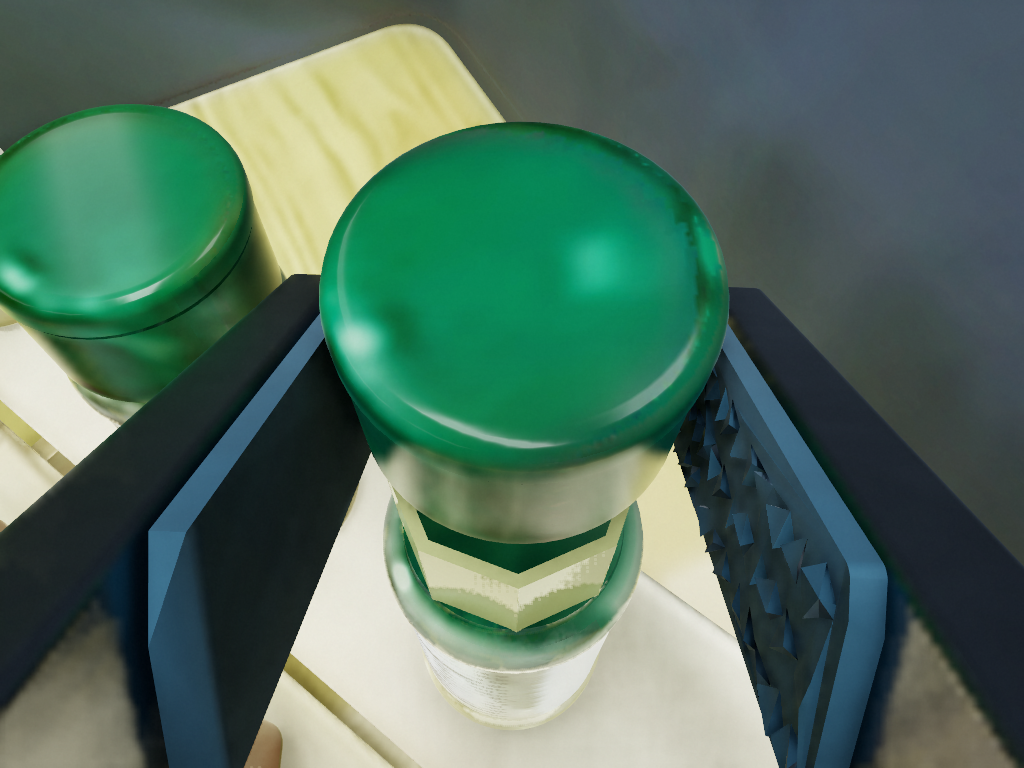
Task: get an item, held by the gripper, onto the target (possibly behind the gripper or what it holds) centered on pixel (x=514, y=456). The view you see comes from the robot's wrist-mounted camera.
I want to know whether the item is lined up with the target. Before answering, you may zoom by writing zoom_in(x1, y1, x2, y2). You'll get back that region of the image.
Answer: zoom_in(290, 130, 780, 620)
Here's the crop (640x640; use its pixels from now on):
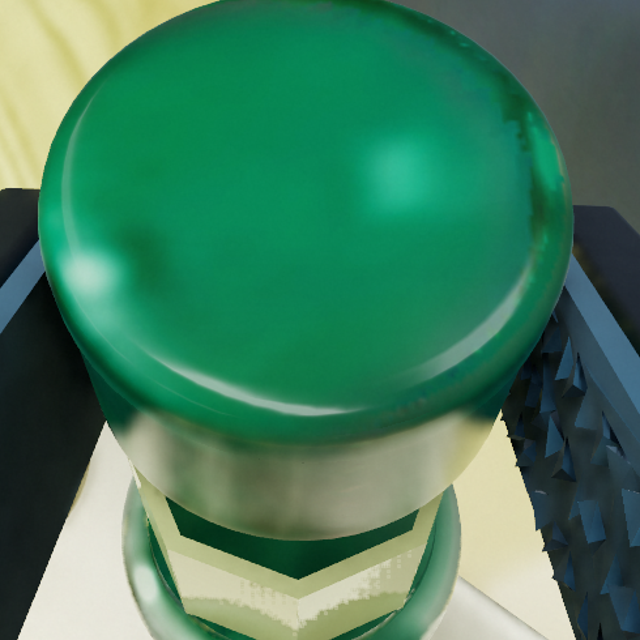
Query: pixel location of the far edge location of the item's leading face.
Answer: [303, 169]
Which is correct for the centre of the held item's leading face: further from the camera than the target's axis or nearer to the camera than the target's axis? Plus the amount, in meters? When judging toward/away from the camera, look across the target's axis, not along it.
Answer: further, 0.006 m
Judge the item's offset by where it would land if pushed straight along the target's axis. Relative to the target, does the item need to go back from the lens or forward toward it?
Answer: Forward toward the lens, 6 mm.
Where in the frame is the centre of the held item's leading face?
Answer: [300, 340]
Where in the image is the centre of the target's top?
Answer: [293, 426]
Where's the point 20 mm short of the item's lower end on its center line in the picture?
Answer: [305, 206]
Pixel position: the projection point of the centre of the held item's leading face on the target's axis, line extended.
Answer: [293, 406]
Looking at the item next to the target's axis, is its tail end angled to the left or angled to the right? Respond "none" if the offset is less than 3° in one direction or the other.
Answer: none
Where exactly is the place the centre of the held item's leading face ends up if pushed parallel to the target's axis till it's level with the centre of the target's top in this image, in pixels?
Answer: [299, 361]
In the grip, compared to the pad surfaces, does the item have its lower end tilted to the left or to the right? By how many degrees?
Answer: left, 1°
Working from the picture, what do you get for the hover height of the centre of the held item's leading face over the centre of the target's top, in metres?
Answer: 0.004 m
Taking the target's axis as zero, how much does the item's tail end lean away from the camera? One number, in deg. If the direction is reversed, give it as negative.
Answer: -2
